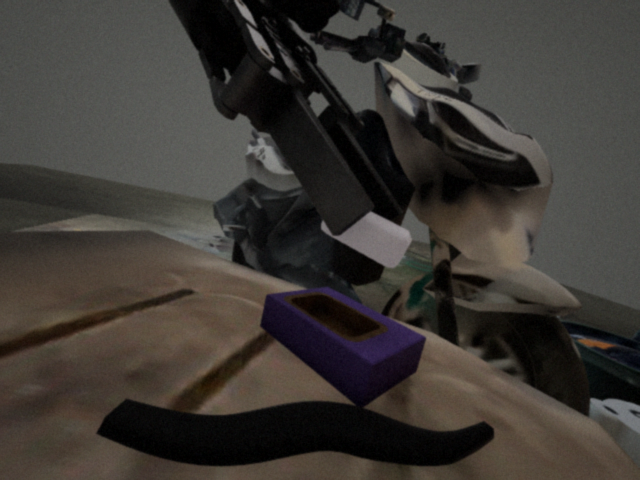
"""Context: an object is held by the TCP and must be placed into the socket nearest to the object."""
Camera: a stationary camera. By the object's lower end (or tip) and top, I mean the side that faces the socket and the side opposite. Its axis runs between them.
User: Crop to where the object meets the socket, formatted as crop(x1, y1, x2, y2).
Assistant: crop(250, 150, 450, 350)
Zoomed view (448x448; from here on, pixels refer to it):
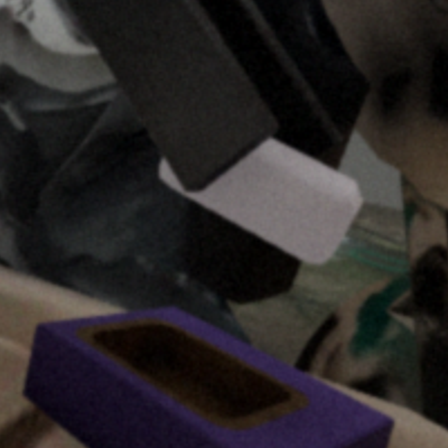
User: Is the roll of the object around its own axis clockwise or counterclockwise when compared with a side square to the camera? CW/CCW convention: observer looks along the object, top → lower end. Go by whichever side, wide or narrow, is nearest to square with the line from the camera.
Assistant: Clockwise
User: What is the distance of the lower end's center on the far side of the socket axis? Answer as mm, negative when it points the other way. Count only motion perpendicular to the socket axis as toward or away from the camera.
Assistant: 7.1
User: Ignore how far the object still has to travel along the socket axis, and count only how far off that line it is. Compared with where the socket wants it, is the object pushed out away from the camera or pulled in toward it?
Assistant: Pushed out
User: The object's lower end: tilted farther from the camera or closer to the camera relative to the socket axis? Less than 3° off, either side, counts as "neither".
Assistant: Farther
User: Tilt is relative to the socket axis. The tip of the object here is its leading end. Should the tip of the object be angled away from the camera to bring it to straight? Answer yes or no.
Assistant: no
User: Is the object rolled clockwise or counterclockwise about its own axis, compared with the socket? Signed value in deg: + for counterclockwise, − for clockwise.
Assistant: 24
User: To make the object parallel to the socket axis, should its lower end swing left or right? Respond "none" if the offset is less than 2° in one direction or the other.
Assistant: Right
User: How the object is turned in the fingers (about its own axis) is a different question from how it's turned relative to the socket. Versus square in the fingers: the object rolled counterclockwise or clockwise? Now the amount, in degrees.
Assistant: Counterclockwise, 15°
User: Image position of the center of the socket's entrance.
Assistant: (188, 364)
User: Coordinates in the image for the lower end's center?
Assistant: (246, 214)
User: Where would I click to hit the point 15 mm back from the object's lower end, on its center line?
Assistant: (277, 153)
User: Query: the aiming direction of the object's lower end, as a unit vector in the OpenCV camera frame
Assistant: [-0.40, 0.87, 0.30]
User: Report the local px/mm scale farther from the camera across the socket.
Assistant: 1.8
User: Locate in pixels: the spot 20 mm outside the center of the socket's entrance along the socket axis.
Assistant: (209, 276)
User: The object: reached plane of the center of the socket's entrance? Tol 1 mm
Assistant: No
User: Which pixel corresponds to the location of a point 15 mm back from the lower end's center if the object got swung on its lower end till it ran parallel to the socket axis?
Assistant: (262, 147)
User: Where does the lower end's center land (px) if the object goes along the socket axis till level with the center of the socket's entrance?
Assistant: (211, 358)
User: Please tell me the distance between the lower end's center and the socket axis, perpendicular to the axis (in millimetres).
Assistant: 8.4 mm
